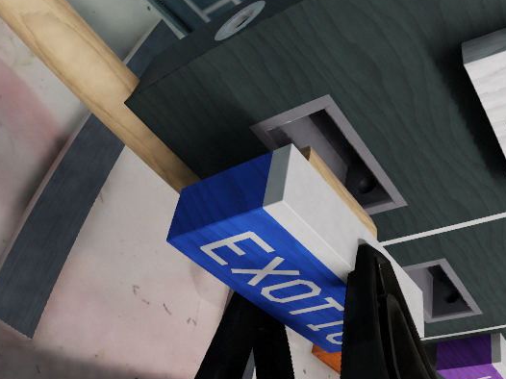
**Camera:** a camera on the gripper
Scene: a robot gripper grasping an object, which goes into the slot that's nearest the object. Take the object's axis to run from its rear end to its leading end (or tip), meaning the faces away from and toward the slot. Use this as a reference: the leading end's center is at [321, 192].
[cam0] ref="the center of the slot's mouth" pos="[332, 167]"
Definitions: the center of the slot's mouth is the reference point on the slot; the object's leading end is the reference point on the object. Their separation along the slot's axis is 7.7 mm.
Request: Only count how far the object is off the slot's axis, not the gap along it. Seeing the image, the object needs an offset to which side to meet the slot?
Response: The right
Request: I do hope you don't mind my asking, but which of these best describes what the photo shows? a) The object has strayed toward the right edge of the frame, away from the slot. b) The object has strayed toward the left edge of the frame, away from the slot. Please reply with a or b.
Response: b
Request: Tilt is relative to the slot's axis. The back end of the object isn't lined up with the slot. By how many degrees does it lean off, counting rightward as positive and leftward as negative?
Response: +5°
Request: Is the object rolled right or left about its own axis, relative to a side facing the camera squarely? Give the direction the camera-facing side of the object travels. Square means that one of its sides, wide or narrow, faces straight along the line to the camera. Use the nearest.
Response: Left
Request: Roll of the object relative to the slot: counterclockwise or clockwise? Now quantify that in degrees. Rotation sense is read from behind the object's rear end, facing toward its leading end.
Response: Clockwise, 1°
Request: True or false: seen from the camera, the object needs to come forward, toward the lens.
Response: True
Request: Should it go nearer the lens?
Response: Yes
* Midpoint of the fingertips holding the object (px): [311, 271]
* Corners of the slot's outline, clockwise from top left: [266, 131], [324, 108], [392, 200], [339, 214]
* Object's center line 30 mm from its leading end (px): [313, 278]
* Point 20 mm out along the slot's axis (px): [322, 218]
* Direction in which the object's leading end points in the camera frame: [0.03, -0.78, 0.62]
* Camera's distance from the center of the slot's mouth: 15.0 cm
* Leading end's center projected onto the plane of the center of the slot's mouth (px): [325, 173]
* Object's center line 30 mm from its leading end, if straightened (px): [304, 276]
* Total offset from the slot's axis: 4 mm
